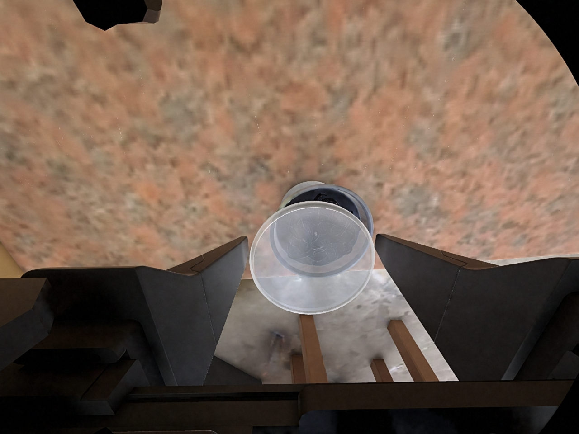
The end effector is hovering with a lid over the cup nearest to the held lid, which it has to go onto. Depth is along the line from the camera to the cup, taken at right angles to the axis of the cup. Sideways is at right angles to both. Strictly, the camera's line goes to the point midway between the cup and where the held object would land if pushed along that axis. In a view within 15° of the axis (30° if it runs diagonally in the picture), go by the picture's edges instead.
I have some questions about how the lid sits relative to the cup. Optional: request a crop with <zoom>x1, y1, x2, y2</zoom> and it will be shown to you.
<zoom>210, 120, 440, 350</zoom>
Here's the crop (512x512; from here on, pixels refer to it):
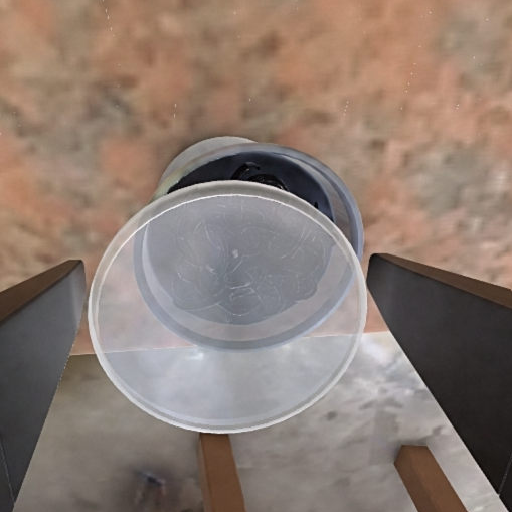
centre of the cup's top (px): [249, 260]
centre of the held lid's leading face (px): [225, 311]
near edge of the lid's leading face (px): [179, 189]
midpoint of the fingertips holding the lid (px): [223, 274]
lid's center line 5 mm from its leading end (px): [227, 320]
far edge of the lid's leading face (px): [263, 413]
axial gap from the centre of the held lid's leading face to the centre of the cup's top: 16.5 mm
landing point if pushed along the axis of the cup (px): [218, 284]
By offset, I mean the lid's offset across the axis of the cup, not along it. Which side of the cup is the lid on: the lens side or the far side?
the far side
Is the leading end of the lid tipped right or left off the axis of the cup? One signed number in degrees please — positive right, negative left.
0
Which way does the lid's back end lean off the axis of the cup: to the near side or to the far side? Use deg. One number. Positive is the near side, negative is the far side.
+4
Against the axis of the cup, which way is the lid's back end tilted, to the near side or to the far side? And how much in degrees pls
near side, 4 deg
